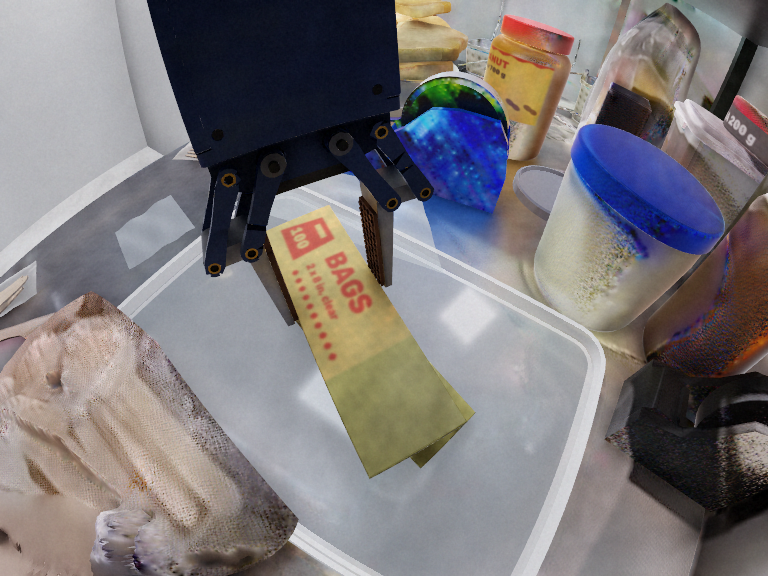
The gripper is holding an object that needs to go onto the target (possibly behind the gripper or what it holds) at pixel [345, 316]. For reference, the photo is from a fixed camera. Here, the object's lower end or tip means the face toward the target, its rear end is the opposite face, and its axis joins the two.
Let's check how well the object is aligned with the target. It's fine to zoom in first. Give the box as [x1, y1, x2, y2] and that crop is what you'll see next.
[150, 110, 590, 550]
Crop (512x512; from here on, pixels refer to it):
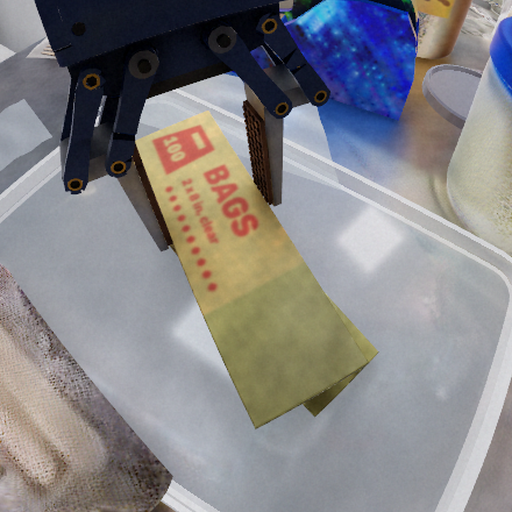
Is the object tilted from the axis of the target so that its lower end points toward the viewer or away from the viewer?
toward
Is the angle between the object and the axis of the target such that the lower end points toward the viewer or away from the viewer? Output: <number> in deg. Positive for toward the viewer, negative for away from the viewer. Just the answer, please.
3
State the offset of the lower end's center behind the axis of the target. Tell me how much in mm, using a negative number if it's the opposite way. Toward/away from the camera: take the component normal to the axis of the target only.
-1.7
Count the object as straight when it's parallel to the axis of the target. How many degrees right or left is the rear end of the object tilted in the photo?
9° left.
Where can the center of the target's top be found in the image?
(227, 240)
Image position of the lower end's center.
(223, 227)
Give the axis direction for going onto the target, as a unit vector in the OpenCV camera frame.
[-0.09, 0.62, 0.78]
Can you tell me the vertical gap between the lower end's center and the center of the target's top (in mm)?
14.1 mm
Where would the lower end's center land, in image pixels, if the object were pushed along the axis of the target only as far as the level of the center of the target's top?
(223, 243)
